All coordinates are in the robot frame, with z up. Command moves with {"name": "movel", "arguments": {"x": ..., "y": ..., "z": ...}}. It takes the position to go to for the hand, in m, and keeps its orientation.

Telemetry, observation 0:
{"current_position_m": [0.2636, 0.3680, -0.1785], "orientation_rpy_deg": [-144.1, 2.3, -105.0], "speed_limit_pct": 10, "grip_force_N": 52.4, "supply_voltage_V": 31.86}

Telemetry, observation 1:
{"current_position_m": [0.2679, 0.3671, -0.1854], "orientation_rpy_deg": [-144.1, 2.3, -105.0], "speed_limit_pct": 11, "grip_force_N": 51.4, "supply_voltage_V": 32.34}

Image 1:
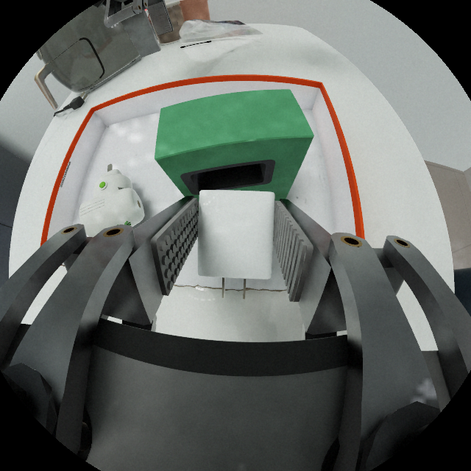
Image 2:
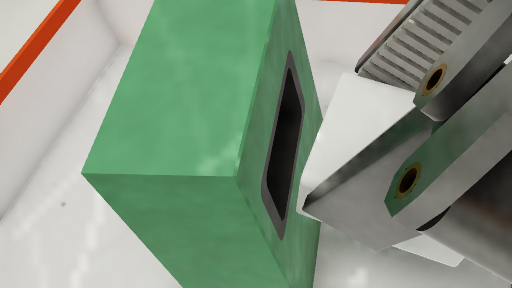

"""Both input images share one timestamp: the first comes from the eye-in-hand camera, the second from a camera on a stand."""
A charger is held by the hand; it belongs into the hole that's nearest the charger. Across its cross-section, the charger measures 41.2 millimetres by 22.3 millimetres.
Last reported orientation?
[-144.1, 2.3, -105.0]
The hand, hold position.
{"name": "movel", "arguments": {"x": 0.2679, "y": 0.3671, "z": -0.1854}}
